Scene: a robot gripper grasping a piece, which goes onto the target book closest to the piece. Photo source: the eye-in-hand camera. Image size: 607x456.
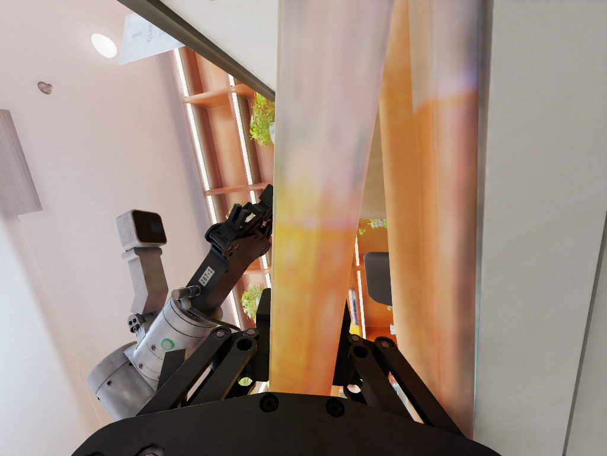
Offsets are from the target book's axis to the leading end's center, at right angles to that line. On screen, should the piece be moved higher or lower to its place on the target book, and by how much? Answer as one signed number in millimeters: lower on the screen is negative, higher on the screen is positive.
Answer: +7 mm
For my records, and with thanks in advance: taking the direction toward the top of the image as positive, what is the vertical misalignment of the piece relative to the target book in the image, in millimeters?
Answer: -7 mm
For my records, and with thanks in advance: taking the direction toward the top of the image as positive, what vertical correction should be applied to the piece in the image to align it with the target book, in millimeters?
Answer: +7 mm
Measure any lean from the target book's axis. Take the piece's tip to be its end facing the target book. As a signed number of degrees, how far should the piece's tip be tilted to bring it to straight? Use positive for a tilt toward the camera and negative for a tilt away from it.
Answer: +16°
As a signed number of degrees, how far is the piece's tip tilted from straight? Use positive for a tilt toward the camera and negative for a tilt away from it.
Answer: -16°
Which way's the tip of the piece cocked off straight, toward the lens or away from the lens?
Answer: Away
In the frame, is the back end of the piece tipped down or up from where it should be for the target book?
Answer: up
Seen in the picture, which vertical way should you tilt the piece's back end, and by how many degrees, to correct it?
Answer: Down, 8°
